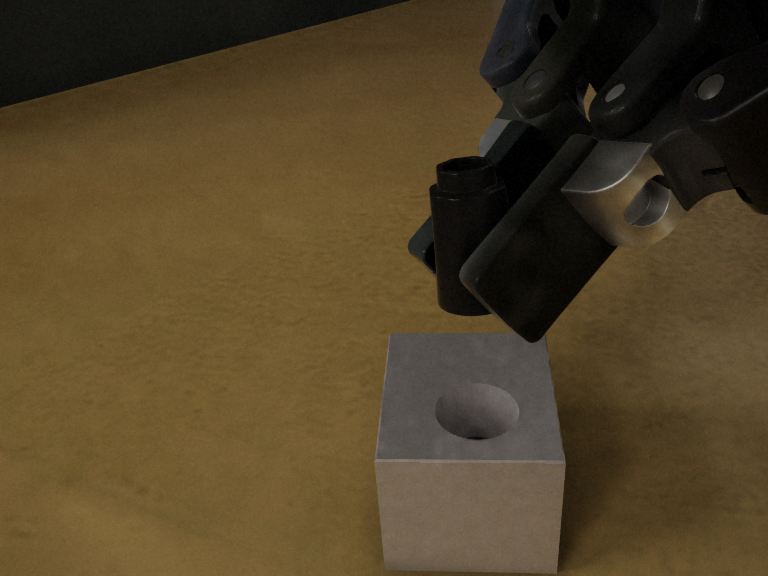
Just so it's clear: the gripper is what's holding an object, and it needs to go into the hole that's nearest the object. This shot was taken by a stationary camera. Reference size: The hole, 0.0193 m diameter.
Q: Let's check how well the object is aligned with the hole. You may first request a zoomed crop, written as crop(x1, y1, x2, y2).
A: crop(220, 70, 660, 510)
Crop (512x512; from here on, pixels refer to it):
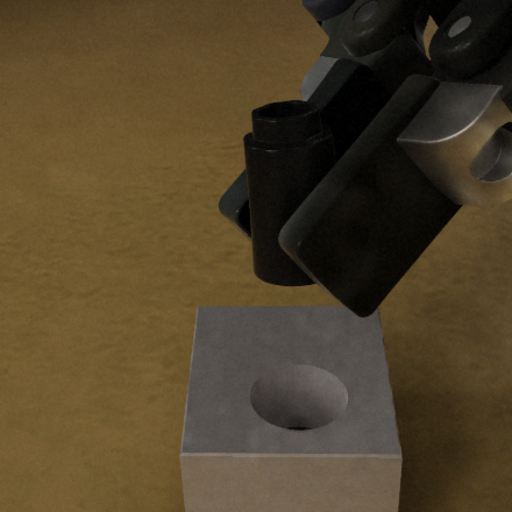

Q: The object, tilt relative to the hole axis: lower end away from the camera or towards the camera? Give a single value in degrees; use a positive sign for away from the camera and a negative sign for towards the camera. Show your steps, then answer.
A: Lower end at (300,266)
20 mm back along its center line: (289,160)
If it were straight, that would be at (300,167)
The difference has a component of 8.3 px away from the camera
At about 2.74 px/mm, that's 8.3 / 2.74 = 3.0 mm
Its tail end leans asin(3.0 / 20) = 9° that way, so its lower end points towards the camera
Answer: -9

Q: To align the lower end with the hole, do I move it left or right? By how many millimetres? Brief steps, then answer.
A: Lower end at (300,266), hole at (298,396)
Gap along the axis ≈ 31.2 mm
Pushed straight in, it lands at (300,397)
Its miss has a component of 1.6 px right
Scale that way ≈ 5.08 px/mm
Offset = 1.6 / 5.08 = 0.3 mm
Answer: Left, 0.3 mm

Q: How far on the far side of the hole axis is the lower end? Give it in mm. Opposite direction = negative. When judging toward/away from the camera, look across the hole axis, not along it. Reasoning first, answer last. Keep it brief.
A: Lower end at (300,266), hole at (298,396)
Gap along the axis ≈ 31.2 mm
Pushed straight in, it lands at (300,397)
Its miss has a component of 1.0 px towards the camera
Scale that way ≈ 3.39 px/mm
Offset = 1.0 / 3.39 = 0.3 mm
Answer: -0.3

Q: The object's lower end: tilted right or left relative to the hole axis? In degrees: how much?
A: Right, 5°

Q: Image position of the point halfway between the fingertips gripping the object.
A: (290,264)

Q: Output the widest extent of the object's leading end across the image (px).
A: 95 px

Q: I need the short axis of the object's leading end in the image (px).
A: 40 px

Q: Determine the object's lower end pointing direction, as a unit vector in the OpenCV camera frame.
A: [0.13, 0.91, 0.40]

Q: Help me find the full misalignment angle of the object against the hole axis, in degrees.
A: 10°
